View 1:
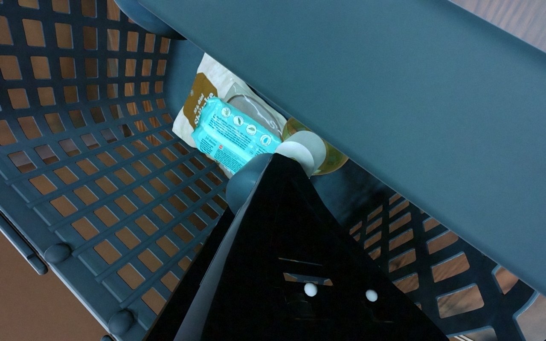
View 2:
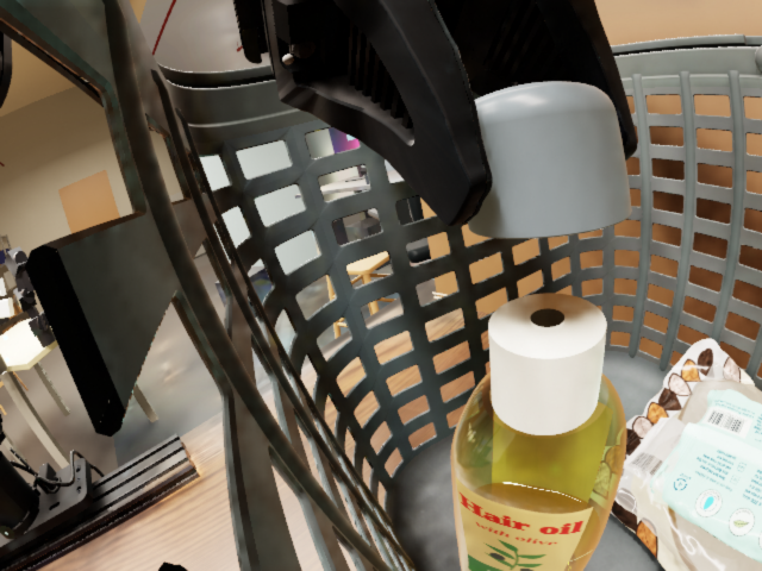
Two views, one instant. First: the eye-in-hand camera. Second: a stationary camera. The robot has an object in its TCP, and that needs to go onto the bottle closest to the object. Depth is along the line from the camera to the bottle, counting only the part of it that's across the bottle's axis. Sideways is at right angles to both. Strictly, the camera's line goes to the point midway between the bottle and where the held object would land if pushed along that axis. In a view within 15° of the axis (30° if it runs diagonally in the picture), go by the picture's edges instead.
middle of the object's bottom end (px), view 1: (273, 181)
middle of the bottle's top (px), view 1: (292, 163)
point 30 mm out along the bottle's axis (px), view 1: (268, 185)
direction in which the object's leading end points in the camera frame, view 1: [0.42, -0.46, 0.78]
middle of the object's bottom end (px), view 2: (549, 216)
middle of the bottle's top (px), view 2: (547, 317)
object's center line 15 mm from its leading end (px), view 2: (537, 142)
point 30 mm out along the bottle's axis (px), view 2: (540, 182)
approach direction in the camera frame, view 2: [0.22, 0.90, 0.38]
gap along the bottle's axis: 22.8 mm
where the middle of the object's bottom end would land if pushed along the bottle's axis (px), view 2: (553, 314)
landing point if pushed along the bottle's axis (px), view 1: (290, 165)
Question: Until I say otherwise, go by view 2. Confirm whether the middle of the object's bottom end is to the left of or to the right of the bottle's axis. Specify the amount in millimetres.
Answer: right, 1.2 mm
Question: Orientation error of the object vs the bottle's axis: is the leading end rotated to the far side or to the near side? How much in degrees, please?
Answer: near side, 3.3°
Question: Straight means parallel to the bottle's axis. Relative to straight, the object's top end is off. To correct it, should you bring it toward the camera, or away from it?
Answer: toward
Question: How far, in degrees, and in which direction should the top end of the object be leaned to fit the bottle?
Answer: 3.0° to the right
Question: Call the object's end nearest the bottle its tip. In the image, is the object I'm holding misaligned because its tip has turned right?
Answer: Yes
